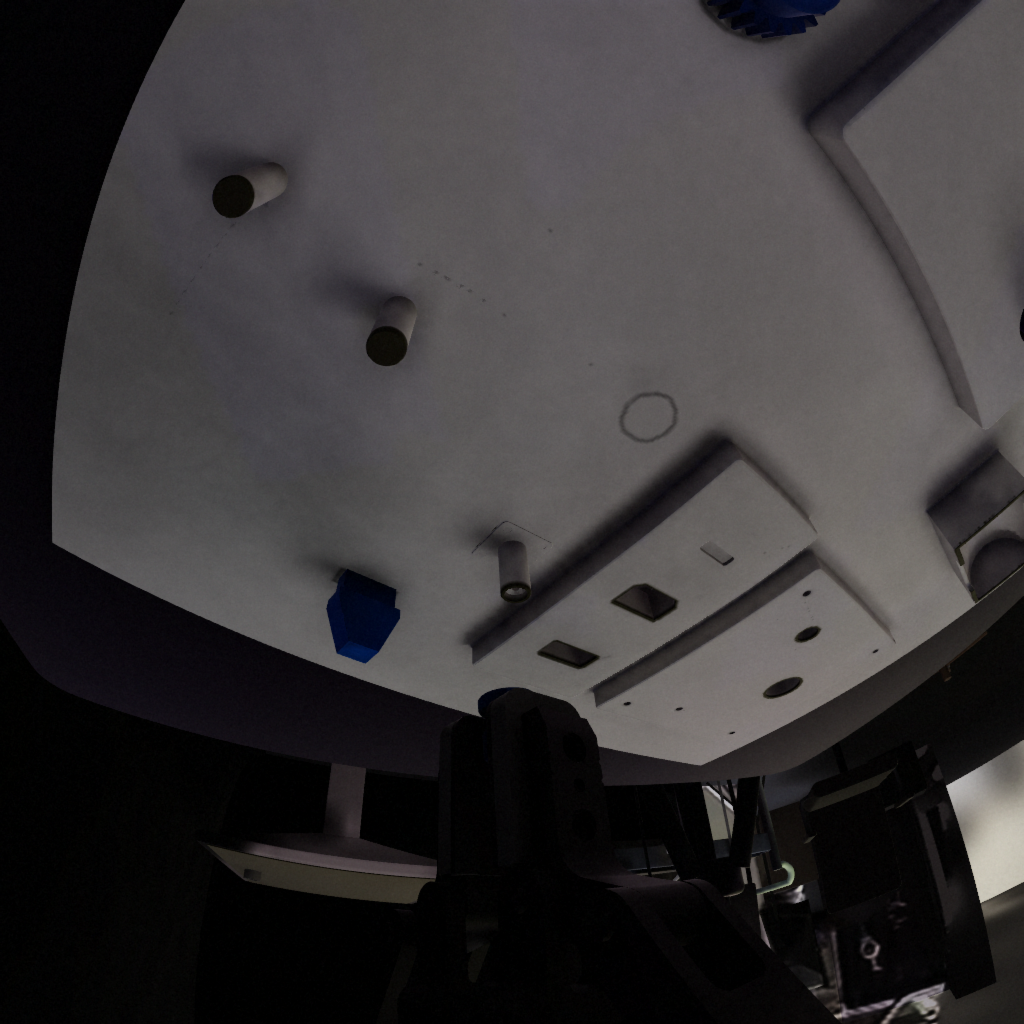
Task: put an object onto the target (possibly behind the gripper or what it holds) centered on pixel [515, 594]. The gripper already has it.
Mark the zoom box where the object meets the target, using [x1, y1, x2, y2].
[390, 570, 620, 800]
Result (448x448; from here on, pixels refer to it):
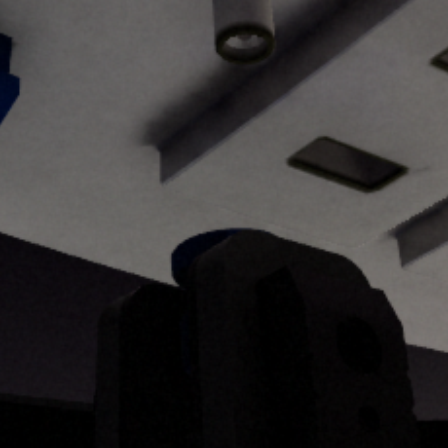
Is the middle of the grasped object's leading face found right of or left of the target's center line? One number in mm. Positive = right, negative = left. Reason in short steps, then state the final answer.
Leading end at (228, 249), target at (245, 48)
Gap along the axis ≈ 31.0 mm
Pushed straight on, it lands at (219, 49)
Its miss has a component of 26.2 px left
Scale that way ≈ 7.19 px/mm
Offset = 26.2 / 7.19 = 3.6 mm
So: -3.6
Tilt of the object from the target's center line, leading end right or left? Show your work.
Leading end at (228, 249)
10 mm back along its center line: (236, 325)
If it were straight, that would be at (231, 324)
The difference has a component of 4.0 px right
At about 8.6 px/mm, that's 4.0 / 8.6 = 0.5 mm
Its tail end leans asin(0.5 / 10) = 3° that way, so its leading end points left
So: left
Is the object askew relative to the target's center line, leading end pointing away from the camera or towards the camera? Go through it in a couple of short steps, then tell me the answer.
If it were straight, the object would be seen about 64° from end-on
It's seen about 67° from end-on
Its tail end leans 67 - 64 = 3° away from the camera, so its leading end points towards the camera
So: towards
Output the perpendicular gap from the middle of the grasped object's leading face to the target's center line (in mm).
3.6
